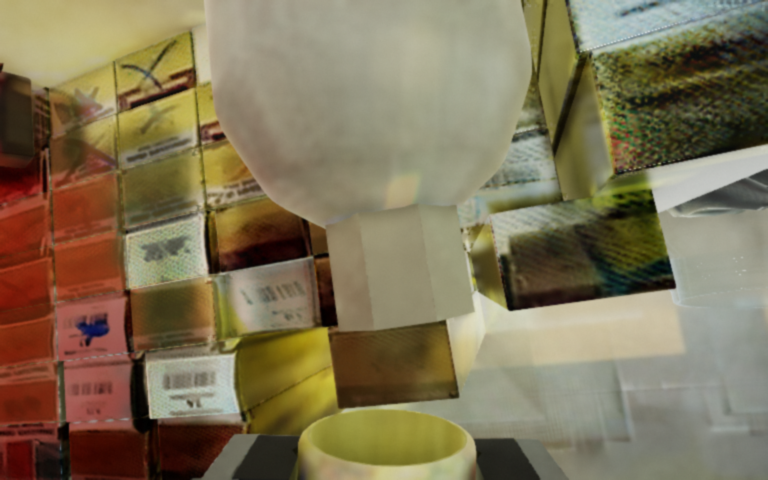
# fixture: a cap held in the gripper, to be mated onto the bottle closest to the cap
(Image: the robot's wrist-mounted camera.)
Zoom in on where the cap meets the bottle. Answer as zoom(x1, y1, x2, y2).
zoom(180, 70, 590, 480)
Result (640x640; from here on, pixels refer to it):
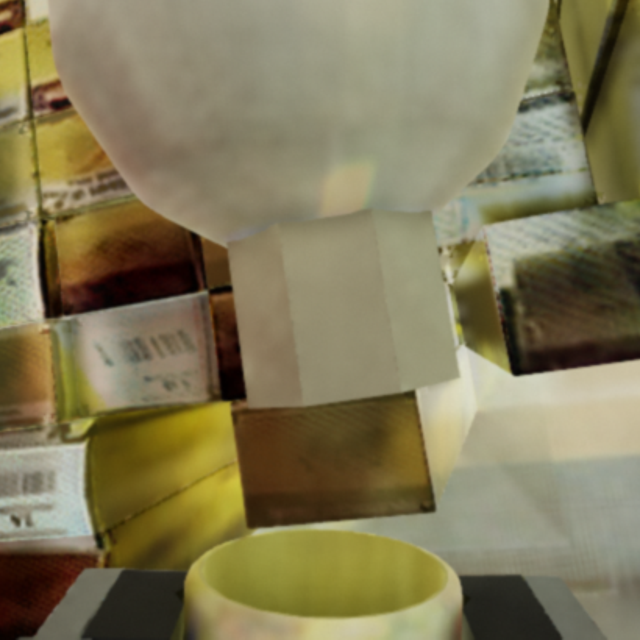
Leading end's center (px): [323, 565]
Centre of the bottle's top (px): [354, 389]
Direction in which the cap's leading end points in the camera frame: [0.02, -0.99, 0.13]
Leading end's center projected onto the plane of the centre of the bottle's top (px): [299, 398]
